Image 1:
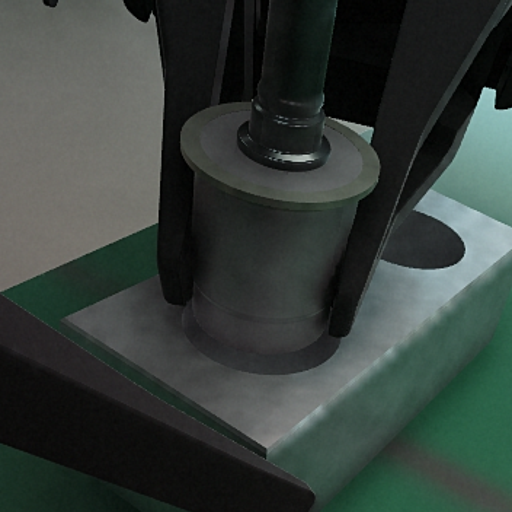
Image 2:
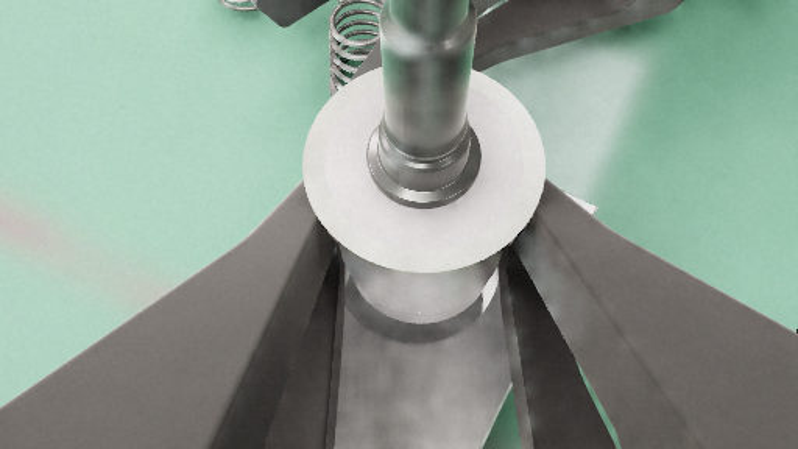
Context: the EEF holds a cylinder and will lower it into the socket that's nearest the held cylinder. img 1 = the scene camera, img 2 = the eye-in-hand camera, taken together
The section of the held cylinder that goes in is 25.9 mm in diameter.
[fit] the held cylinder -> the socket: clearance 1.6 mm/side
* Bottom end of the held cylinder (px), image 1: (261, 309)
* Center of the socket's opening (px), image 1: (263, 323)
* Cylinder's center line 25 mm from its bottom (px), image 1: (277, 190)
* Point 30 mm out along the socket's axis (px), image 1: (284, 175)
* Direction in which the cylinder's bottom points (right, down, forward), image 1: [-0.23, 0.73, 0.64]
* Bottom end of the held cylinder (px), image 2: (420, 254)
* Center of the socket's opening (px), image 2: (415, 260)
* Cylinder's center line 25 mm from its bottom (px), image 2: (422, 186)
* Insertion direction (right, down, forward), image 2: [0.01, 0.34, 0.94]
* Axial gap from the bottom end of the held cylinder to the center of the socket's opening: 3.1 mm
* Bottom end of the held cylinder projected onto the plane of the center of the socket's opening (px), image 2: (420, 259)
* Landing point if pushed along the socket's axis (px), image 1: (259, 323)
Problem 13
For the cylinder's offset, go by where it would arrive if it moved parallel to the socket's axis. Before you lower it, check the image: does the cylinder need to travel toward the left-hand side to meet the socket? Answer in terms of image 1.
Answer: No
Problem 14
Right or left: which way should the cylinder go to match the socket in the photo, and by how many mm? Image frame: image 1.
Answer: Right, 0.7 mm
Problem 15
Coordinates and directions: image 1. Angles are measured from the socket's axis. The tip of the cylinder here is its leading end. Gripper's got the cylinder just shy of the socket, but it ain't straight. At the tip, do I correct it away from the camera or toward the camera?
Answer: Toward
